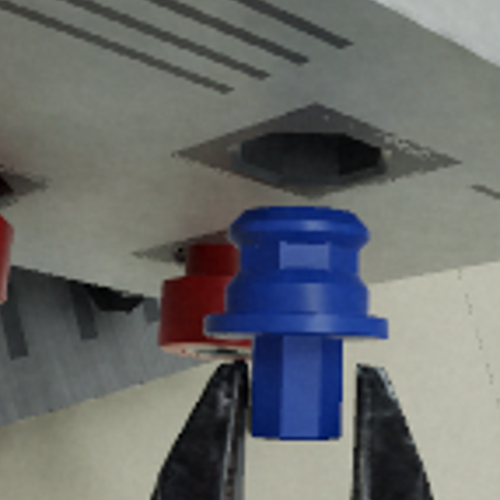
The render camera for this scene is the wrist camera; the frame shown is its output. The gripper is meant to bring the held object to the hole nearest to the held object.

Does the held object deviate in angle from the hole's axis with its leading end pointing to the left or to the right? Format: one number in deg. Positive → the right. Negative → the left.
-1
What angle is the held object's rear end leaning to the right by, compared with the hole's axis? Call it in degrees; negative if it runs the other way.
+1
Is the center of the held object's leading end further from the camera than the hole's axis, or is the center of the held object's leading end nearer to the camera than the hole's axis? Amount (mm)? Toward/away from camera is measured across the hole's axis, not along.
2.0 mm nearer
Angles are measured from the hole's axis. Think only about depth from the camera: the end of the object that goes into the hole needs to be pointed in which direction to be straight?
Away from the camera
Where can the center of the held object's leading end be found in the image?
(298, 215)
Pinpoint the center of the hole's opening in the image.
(308, 158)
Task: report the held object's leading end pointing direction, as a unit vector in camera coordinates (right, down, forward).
[0.02, -0.98, 0.21]
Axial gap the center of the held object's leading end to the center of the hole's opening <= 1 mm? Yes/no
No
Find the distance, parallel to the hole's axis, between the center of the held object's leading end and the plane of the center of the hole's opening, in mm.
8.3 mm
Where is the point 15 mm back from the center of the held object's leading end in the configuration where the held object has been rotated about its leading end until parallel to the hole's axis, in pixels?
(294, 332)
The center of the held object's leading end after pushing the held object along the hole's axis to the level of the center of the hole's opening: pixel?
(301, 152)
